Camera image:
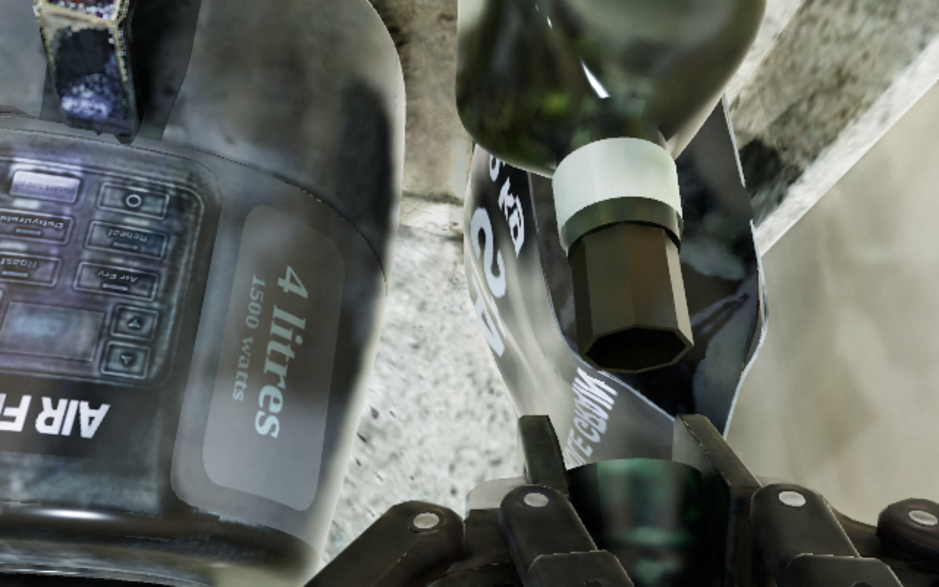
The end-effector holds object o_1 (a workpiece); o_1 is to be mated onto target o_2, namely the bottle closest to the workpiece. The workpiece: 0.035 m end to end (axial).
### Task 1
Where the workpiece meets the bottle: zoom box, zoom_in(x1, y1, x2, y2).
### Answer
zoom_in(400, 167, 820, 587)
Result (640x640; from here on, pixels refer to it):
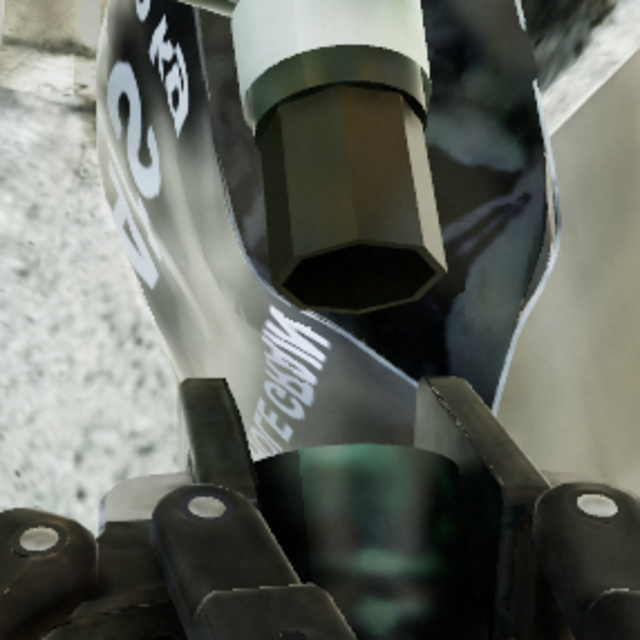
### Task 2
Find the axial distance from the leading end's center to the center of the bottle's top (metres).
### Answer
0.0292
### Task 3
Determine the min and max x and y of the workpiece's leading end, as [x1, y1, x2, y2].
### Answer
[230, 443, 459, 509]
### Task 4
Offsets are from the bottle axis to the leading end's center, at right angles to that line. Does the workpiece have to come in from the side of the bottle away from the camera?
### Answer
Yes
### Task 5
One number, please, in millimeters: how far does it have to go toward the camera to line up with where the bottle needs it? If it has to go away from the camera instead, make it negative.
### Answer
+1.2 mm
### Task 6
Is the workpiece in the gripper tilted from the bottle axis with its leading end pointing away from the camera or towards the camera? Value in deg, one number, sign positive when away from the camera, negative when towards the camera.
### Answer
0
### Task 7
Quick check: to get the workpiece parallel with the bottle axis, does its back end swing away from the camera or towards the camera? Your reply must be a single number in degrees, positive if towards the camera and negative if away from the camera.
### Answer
0
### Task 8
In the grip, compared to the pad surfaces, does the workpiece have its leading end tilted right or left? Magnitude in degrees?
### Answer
0°
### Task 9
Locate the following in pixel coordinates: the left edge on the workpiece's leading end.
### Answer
x=230, y=486
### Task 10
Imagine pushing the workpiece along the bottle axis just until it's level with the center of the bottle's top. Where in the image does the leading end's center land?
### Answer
x=322, y=285
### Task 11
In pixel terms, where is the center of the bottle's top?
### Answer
x=357, y=279
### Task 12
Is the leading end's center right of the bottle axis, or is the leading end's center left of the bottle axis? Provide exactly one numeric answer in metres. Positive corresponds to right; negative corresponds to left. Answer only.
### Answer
-0.0053
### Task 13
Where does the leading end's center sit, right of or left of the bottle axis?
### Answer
left
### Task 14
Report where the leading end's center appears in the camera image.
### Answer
x=342, y=479
